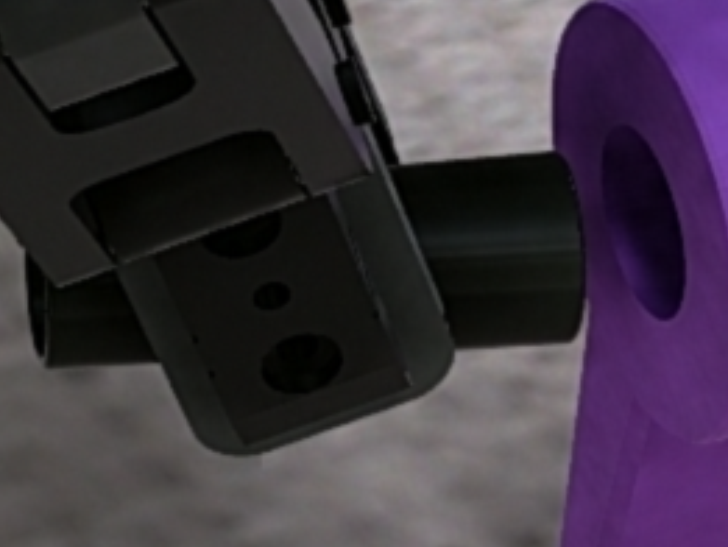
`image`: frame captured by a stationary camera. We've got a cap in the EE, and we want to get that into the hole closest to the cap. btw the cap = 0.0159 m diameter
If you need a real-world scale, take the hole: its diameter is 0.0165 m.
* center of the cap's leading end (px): (565, 246)
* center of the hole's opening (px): (642, 222)
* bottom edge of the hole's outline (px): (667, 320)
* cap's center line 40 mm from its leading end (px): (82, 284)
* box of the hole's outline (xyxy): [601, 123, 685, 320]
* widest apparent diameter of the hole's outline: 202 px
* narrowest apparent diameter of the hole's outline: 71 px
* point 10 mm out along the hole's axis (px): (530, 250)
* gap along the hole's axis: 0.6 cm
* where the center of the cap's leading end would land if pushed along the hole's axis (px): (626, 231)
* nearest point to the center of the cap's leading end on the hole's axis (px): (580, 238)
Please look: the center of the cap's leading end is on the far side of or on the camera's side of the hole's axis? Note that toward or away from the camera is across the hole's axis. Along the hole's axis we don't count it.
far side
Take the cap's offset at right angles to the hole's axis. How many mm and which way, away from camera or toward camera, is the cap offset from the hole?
4 mm away from the camera.
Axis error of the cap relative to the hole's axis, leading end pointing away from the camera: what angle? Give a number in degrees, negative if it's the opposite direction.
-7
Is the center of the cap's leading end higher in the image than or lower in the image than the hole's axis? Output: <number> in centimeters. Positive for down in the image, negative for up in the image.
0.0
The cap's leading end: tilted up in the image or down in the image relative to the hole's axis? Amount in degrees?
down, 10°
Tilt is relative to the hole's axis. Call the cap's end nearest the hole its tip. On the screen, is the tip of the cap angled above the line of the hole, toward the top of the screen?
No
